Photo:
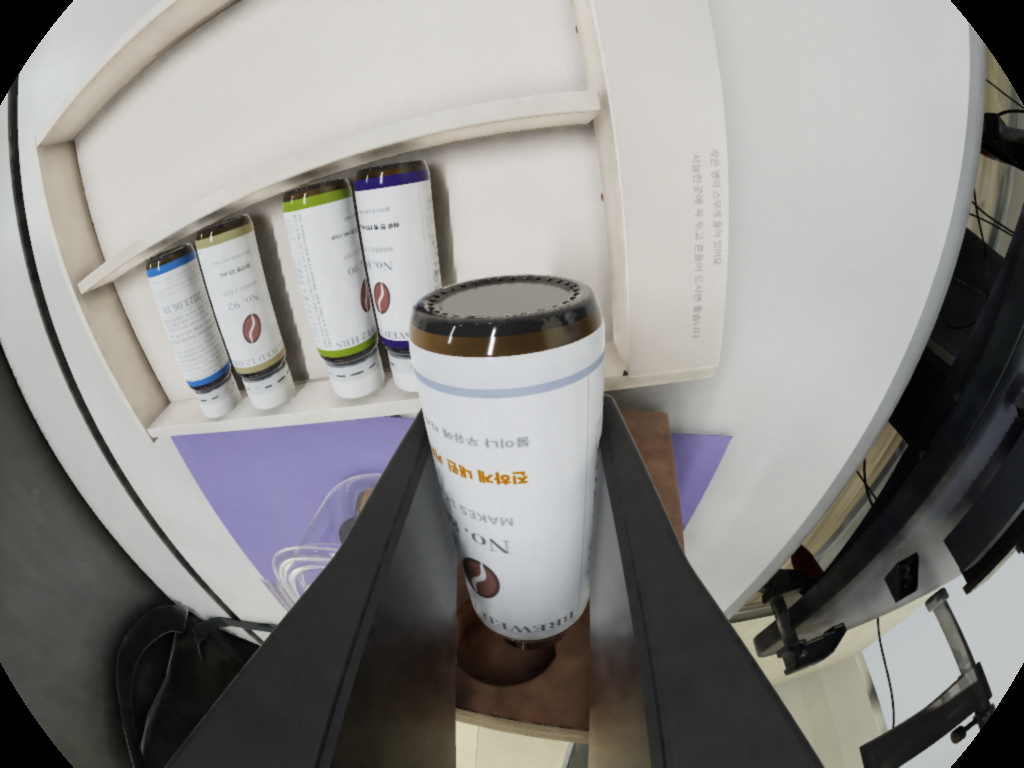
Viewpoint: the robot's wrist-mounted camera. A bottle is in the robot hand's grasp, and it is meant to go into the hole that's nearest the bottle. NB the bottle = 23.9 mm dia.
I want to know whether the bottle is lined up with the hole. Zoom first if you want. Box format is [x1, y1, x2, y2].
[170, 170, 760, 760]
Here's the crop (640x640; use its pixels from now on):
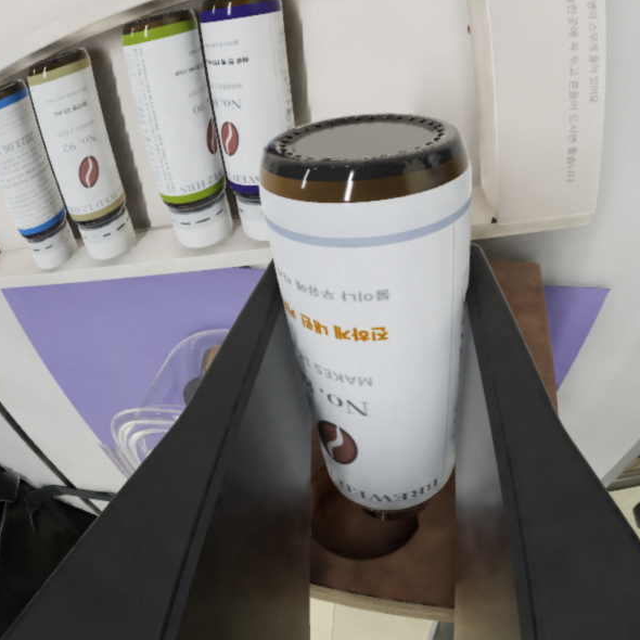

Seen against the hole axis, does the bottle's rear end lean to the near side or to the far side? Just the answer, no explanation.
Far side

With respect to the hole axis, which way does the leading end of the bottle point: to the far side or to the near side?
Near side

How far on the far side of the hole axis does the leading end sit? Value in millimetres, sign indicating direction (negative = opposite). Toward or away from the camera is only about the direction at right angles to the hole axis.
0.1

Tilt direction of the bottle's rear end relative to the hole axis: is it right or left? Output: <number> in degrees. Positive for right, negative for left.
-3

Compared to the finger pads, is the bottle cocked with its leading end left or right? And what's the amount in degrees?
1° right

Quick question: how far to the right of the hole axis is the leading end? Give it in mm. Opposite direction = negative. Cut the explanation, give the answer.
6.8

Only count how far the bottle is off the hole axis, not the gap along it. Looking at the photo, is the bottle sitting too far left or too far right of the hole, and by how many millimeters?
Too far right, 6.8 mm

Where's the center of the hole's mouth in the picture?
(362, 503)

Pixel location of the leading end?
(393, 483)

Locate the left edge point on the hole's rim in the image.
(301, 502)

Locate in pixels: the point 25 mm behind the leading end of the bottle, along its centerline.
(386, 410)

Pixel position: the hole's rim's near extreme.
(362, 559)

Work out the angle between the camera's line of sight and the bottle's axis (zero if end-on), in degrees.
30

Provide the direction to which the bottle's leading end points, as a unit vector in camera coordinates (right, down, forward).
[0.08, 0.89, 0.46]

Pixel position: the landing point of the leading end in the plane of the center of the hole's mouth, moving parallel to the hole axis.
(392, 502)
